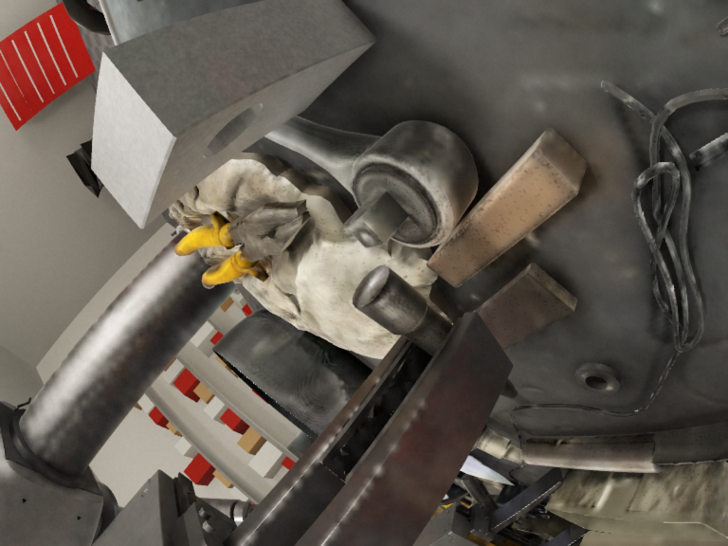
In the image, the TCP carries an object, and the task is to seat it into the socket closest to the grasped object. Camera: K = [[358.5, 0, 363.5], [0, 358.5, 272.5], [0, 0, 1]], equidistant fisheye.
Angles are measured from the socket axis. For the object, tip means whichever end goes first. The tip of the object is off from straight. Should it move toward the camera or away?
away
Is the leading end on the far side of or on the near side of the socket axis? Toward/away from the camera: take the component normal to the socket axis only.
near side
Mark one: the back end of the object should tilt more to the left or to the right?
left
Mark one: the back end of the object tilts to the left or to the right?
right
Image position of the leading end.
(369, 285)
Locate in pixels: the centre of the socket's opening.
(232, 131)
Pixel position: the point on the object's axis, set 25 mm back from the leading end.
(436, 336)
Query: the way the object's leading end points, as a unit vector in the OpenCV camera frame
[-0.74, -0.57, -0.35]
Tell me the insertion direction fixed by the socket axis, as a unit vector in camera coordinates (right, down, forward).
[-0.63, -0.71, -0.31]
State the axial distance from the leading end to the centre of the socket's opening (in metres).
0.050
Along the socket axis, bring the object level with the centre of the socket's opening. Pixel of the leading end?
(230, 129)
